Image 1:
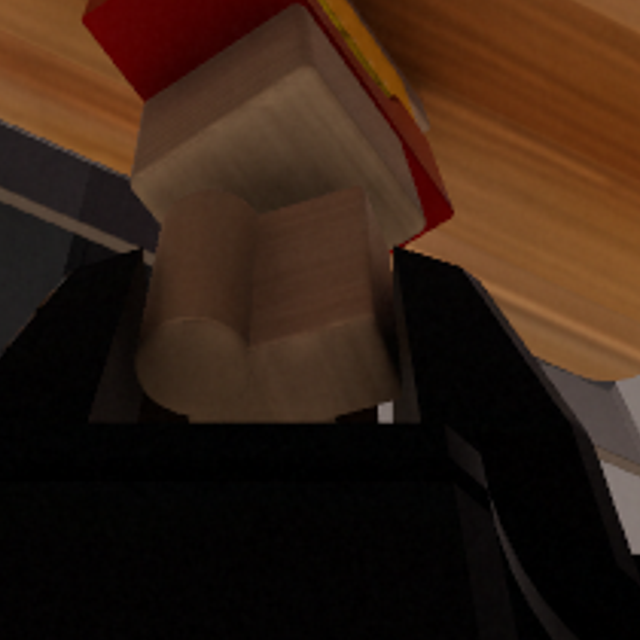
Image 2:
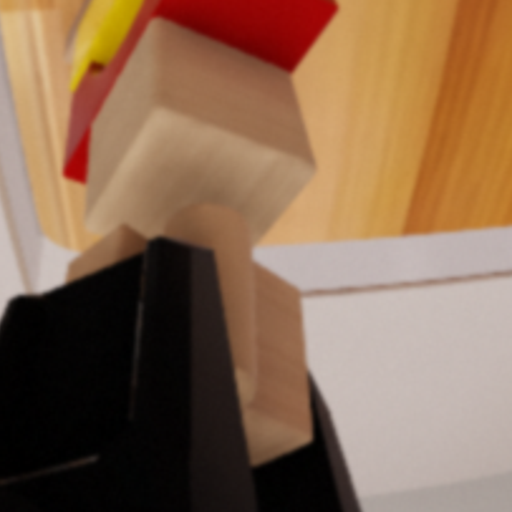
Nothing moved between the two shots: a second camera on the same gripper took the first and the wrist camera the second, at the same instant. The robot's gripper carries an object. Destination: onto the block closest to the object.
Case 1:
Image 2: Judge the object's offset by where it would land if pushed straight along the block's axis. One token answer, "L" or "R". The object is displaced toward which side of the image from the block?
L
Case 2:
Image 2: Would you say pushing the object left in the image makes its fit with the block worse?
Yes
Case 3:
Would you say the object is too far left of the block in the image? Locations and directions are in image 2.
Yes
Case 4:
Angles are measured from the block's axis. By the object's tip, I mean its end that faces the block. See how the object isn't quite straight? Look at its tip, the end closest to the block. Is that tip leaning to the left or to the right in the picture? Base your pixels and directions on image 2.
Right
